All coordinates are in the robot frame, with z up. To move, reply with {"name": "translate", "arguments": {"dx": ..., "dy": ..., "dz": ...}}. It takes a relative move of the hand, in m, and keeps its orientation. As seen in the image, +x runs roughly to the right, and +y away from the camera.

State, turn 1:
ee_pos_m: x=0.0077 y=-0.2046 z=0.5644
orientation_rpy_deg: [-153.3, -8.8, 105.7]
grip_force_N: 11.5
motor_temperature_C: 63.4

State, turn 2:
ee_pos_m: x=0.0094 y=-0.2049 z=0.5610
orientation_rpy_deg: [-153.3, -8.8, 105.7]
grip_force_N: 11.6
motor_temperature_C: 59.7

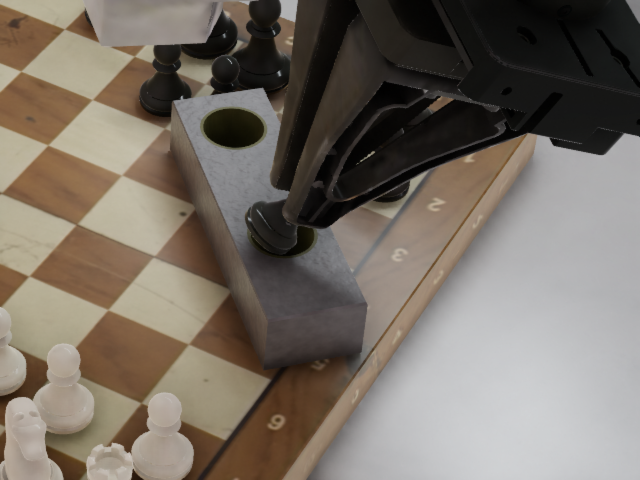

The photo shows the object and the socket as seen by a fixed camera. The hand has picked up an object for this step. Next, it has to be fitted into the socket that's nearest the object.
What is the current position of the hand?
x=0.0094 y=-0.2049 z=0.5610
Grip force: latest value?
11.6 N
